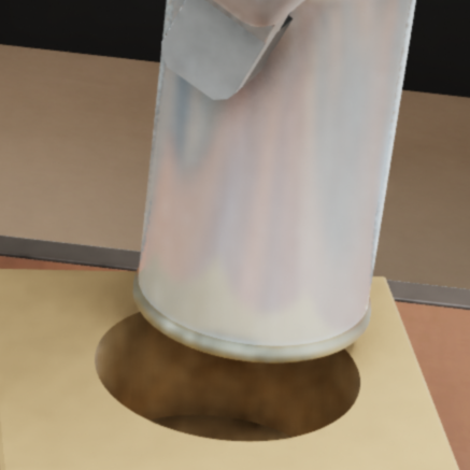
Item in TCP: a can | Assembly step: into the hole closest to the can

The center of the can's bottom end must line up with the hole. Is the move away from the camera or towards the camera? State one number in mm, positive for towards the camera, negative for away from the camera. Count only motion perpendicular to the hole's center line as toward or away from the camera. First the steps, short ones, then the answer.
Bottom at x=251, y=302, hole at x=227, y=368
Gap along the axis ≈ 5.9 mm
Pushed straight in, it lands at x=248, y=325
Its miss has a component of 44.7 px away from the camera
Scale that way ≈ 2.28 px/mm
Offset = 44.7 / 2.28 = 19.6 mm
So: 19.6
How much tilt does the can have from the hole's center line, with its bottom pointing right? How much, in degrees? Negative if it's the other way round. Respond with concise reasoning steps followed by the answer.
Bottom at x=251, y=302
50 mm back along its center line: x=277, y=100
If it were straight, that would be at x=275, y=101
The difference has a component of 1.6 px right
At about 4.67 px/mm, that's 1.6 / 4.67 = 0.3 mm
Its upper end leans asin(0.3 / 50) = 0° that way
So: 0
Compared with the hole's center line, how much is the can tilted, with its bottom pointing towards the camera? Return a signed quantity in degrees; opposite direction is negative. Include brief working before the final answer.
Bottom at x=251, y=302
50 mm back along its center line: x=277, y=100
If it were straight, that would be at x=275, y=101
The difference has a component of 0.8 px away from the camera
At about 1.96 px/mm, that's 0.8 / 1.96 = 0.4 mm
Its upper end leans asin(0.4 / 50) = 0° that way
So: 0
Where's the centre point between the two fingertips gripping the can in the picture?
x=266, y=22
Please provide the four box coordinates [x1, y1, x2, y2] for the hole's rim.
[94, 301, 359, 441]
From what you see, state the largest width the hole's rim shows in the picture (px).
266 px
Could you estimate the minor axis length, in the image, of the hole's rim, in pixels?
137 px
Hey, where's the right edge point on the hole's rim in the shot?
x=360, y=384
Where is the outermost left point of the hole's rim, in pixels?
x=95, y=352
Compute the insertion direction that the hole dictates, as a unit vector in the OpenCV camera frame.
[-0.09, 0.86, 0.51]
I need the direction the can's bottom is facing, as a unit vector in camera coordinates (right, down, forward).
[-0.10, 0.86, 0.50]
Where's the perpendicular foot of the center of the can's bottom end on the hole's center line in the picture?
x=230, y=345
